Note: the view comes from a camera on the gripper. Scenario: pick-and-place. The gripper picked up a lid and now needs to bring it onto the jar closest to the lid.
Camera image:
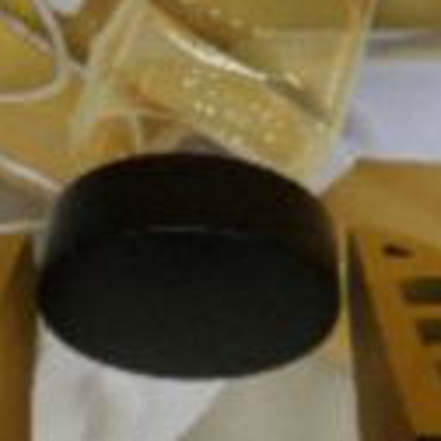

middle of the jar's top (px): [183, 180]
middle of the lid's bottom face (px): [192, 237]
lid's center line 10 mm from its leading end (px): [189, 291]
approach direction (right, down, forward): [0.29, -0.74, 0.61]
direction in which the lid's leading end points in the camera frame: [0.02, -0.70, 0.72]
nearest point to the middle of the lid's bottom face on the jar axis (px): [162, 238]
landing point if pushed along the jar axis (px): [212, 178]
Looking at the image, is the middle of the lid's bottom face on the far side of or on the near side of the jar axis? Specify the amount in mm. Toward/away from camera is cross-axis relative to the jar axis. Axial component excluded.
5 mm to the near side
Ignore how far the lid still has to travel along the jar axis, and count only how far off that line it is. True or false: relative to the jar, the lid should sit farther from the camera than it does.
True
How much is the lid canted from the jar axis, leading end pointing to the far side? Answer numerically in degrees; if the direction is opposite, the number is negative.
9
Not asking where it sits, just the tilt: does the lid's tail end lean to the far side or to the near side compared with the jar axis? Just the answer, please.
near side
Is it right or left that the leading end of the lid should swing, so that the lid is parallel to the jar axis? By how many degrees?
15° right
